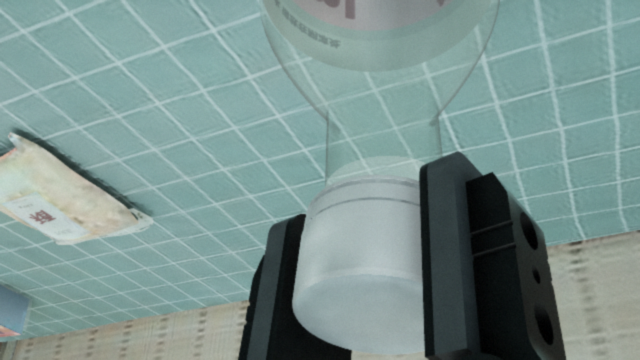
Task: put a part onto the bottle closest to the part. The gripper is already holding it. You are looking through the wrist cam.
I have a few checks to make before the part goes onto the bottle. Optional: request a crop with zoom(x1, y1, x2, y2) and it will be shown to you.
zoom(230, 50, 540, 360)
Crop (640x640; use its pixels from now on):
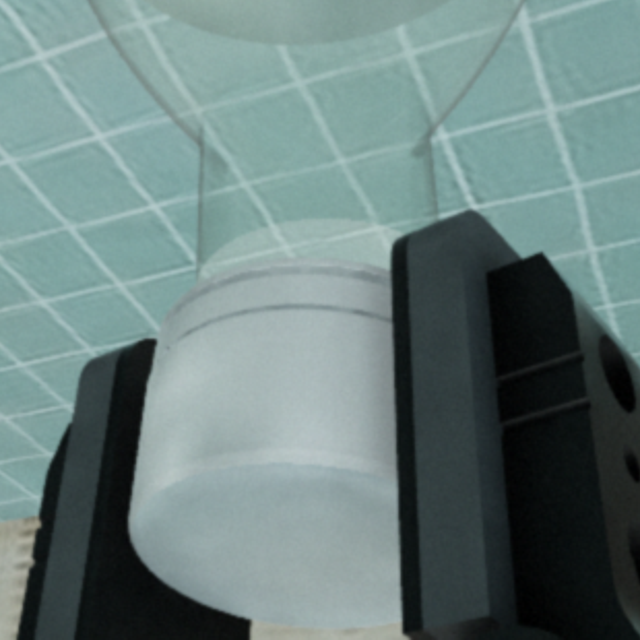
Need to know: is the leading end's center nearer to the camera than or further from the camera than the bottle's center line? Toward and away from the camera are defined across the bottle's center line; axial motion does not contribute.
Nearer
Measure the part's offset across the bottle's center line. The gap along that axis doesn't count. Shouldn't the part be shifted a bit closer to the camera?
No
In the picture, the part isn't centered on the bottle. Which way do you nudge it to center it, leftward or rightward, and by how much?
Rightward, 0.6 mm
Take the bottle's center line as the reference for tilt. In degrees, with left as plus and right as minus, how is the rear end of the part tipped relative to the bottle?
+4°
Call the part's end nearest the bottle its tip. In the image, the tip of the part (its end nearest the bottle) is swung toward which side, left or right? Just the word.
right
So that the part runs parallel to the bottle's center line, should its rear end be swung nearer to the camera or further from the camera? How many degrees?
Further, 6°
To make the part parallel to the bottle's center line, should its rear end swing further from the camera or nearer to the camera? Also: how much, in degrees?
Further, 6°
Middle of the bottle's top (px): (319, 290)
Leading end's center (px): (315, 359)
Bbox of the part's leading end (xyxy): [158, 255, 479, 444]
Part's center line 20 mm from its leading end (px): (304, 547)
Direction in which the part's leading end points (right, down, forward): [0.12, -0.77, 0.63]
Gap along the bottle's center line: 11.4 mm
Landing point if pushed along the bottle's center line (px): (312, 260)
